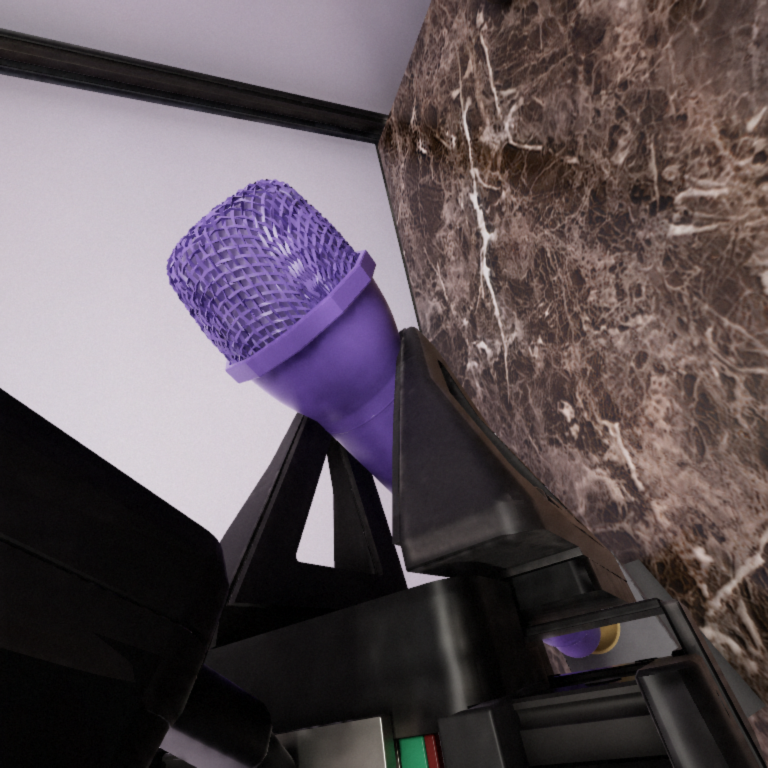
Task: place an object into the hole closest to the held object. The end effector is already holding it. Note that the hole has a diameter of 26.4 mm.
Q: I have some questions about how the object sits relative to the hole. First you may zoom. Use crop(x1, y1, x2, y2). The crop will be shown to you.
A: crop(520, 570, 660, 710)
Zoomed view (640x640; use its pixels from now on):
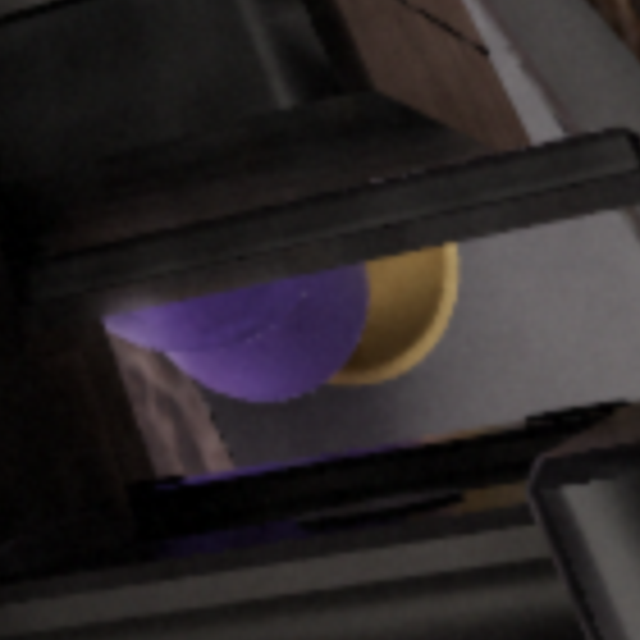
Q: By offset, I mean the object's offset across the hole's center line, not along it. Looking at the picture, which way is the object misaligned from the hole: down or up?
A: Down
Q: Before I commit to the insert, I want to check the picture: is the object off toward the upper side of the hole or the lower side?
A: It's off toward the lower side in the picture.
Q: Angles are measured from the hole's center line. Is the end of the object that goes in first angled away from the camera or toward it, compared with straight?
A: toward
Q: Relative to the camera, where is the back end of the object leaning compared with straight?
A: Away from the camera
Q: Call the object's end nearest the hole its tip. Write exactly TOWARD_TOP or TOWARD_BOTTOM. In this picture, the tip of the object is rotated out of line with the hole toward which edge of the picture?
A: TOWARD_BOTTOM
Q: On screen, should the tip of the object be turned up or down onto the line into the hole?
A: up
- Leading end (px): [250, 276]
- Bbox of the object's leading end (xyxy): [136, 158, 373, 405]
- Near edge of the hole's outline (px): [439, 307]
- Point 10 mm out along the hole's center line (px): [289, 217]
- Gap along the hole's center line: 16.0 mm
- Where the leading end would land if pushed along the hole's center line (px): [294, 301]
